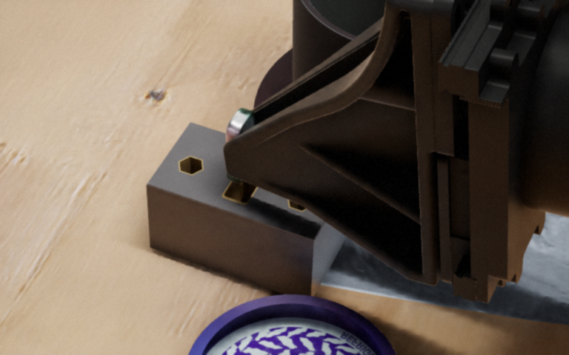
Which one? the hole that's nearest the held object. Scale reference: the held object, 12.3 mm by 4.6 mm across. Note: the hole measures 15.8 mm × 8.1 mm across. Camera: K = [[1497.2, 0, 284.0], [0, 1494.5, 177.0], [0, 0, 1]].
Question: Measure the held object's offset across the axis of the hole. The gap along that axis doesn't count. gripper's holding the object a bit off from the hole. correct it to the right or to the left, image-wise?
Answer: to the right
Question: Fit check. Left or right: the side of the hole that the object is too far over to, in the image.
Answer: Left
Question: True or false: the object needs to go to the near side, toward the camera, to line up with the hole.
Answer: True
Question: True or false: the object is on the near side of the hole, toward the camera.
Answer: False
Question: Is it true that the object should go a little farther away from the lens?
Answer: No
